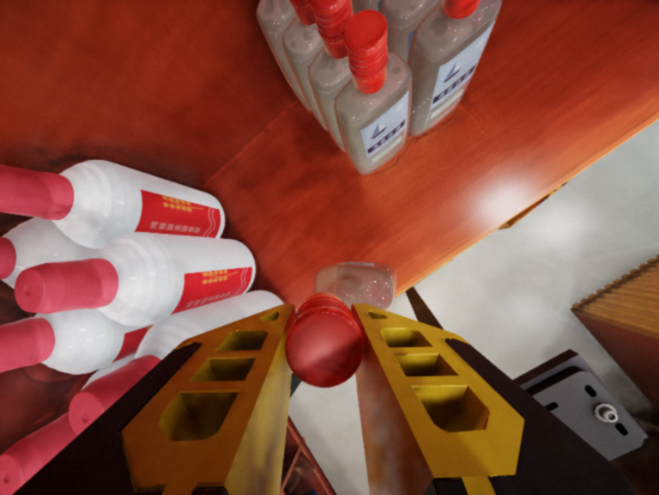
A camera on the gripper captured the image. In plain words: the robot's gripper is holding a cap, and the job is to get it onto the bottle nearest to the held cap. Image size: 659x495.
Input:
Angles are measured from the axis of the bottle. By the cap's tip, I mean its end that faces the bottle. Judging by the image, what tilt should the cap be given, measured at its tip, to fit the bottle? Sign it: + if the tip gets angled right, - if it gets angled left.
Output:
16°

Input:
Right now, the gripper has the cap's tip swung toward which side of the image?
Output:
Left

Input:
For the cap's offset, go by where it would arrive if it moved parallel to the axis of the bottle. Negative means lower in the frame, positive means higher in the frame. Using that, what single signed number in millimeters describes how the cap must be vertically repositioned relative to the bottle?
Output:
+1.9 mm

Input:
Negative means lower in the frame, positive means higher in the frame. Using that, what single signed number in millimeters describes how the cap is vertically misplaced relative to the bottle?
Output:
-1.9 mm

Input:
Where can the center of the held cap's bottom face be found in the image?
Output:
(323, 316)

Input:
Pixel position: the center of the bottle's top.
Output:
(340, 298)

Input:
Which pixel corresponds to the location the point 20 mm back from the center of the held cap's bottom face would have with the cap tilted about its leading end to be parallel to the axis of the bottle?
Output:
(308, 330)

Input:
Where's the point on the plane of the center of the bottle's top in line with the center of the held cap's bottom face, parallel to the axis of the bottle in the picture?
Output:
(338, 302)
